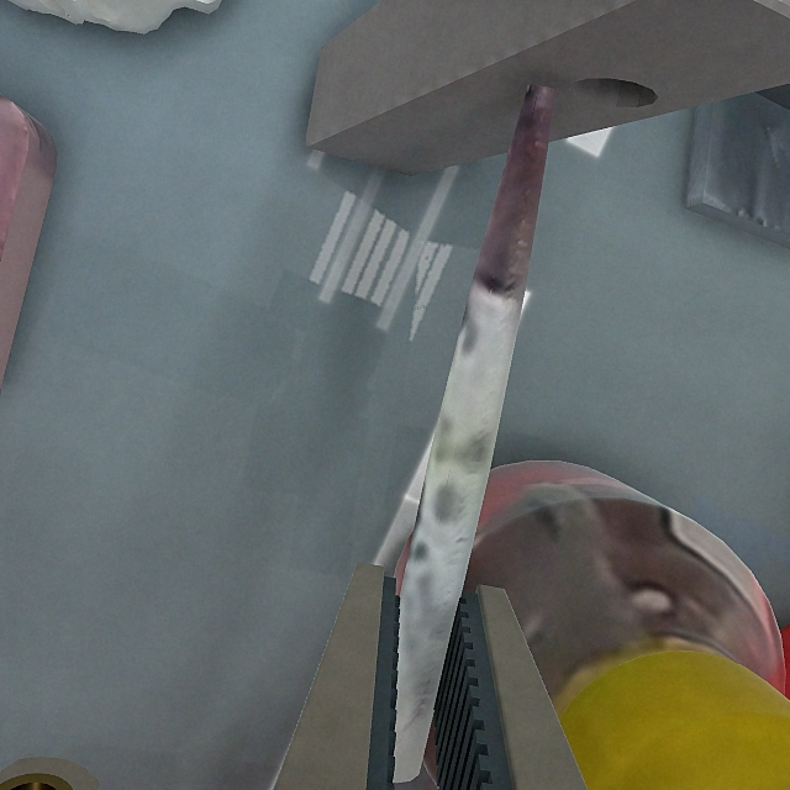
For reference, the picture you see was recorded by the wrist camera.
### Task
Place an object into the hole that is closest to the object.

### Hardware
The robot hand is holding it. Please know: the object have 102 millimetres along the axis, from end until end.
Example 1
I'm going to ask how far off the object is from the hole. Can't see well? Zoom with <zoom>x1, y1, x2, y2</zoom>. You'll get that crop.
<zoom>400, 0, 730, 330</zoom>
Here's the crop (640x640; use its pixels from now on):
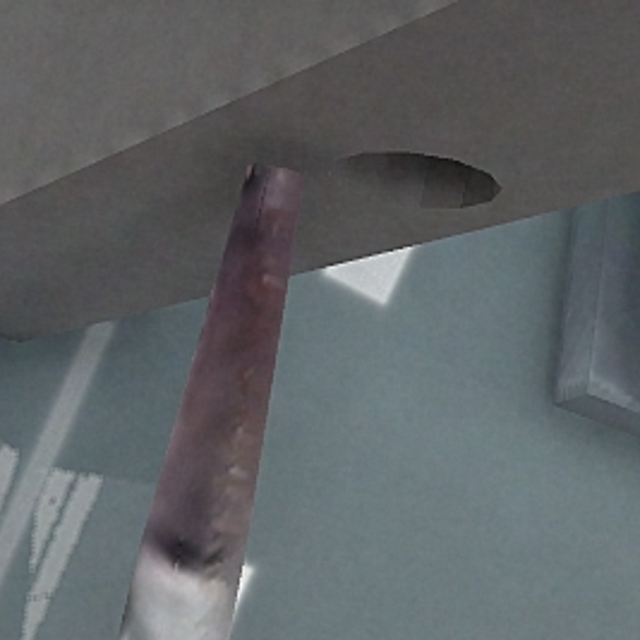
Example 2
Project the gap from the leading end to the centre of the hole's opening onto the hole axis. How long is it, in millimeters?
1.3 mm
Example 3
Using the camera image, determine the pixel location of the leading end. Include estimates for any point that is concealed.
x=276, y=171
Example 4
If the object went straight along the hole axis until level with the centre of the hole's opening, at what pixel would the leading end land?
x=280, y=150
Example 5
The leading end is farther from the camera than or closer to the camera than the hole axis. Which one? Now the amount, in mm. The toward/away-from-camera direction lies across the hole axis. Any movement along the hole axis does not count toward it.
2.6 mm closer
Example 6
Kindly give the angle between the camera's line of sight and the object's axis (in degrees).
80
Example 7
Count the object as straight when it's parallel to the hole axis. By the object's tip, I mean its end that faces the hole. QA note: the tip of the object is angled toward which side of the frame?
Right
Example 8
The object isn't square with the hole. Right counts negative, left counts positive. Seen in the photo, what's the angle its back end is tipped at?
2°
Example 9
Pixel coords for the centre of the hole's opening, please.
x=414, y=181
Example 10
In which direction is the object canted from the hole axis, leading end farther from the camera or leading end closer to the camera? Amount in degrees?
8° closer
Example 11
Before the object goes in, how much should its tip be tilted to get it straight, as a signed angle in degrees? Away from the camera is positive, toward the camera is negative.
+8°
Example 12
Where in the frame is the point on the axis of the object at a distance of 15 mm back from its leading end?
x=225, y=400
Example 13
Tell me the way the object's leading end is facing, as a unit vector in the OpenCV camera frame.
[0.19, -0.96, -0.22]
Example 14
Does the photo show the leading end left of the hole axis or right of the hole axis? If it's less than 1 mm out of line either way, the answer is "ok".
Left
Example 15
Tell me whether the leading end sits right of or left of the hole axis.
Left
